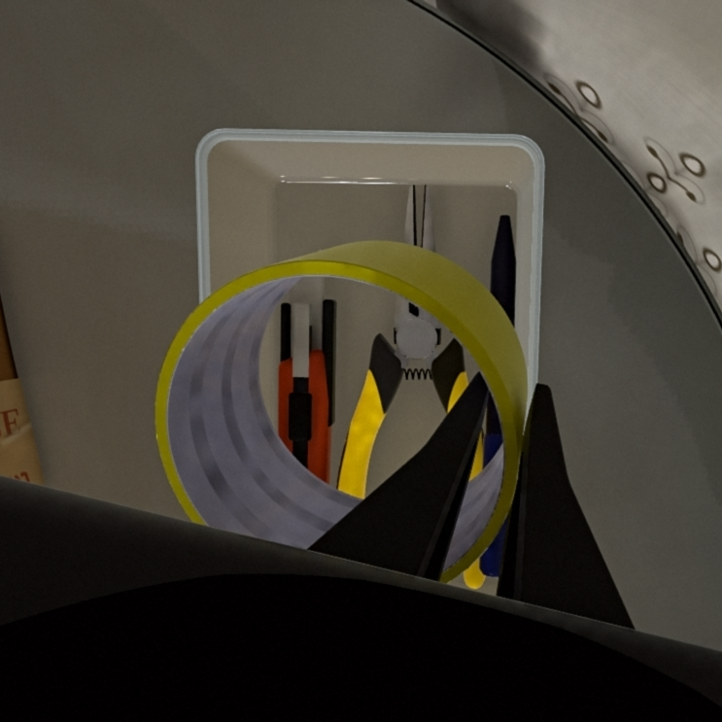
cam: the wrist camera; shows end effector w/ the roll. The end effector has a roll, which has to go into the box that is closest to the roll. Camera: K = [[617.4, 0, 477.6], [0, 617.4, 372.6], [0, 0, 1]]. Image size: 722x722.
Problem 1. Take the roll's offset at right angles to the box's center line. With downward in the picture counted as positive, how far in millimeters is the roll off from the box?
-10 mm
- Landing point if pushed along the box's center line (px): (390,381)
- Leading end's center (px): (384,385)
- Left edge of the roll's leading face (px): (249,381)

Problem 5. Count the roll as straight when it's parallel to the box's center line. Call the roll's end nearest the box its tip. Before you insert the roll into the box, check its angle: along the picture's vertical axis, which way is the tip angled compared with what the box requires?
Up
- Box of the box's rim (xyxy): [200, 135, 537, 665]

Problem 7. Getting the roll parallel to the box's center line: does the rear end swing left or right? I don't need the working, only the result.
Right

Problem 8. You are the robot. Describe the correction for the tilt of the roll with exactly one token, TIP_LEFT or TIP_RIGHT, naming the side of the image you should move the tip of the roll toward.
TIP_LEFT
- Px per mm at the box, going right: 3.2
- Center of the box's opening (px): (367,412)
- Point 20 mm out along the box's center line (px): (354,425)

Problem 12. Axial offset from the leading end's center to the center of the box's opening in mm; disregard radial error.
Can't tell exactly when looking along the axis: probably 0 to 18 mm. A side view would settle it.
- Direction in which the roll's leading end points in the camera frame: [0.12, -0.29, 0.95]
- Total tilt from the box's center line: 12 deg
